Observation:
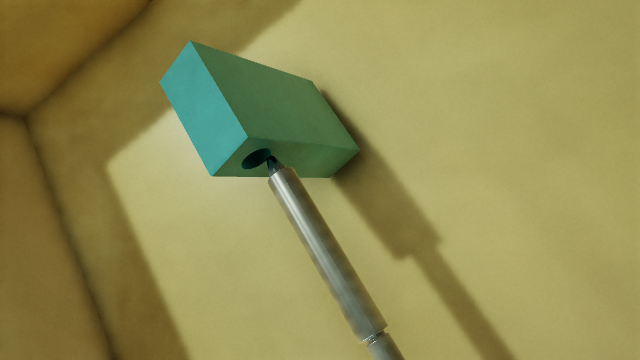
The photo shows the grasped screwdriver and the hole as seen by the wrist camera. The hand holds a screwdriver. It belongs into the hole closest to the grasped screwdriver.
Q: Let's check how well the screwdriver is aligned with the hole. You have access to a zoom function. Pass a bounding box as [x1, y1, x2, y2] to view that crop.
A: [190, 110, 340, 260]
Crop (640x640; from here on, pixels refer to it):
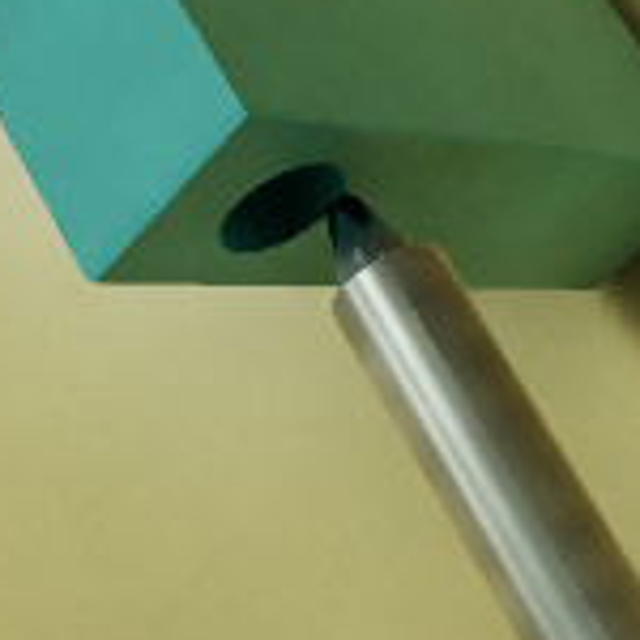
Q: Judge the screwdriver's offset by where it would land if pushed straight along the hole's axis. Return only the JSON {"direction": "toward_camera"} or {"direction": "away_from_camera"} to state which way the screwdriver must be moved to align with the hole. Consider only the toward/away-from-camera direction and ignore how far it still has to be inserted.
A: {"direction": "toward_camera"}
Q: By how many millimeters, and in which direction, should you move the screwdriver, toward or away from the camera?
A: 2.1 mm toward the camera
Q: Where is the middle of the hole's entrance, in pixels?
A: x=283, y=208
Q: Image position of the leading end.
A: x=337, y=197
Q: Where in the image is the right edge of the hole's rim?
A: x=344, y=172
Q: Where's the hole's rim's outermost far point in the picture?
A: x=299, y=234
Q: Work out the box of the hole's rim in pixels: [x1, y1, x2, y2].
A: [219, 163, 345, 252]
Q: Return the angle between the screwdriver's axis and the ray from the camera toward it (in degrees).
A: 63°
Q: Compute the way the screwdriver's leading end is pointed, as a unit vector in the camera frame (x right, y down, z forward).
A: [-0.50, -0.79, 0.36]
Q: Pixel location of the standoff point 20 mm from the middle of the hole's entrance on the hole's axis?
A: x=433, y=460
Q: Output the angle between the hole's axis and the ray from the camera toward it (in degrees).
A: 64°
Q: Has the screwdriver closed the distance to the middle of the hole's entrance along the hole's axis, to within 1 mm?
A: yes
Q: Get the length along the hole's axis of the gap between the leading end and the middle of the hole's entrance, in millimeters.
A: 0.3 mm
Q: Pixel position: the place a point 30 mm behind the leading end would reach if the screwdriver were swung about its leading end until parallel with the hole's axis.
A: x=569, y=578
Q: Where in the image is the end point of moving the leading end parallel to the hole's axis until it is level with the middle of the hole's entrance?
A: x=335, y=194
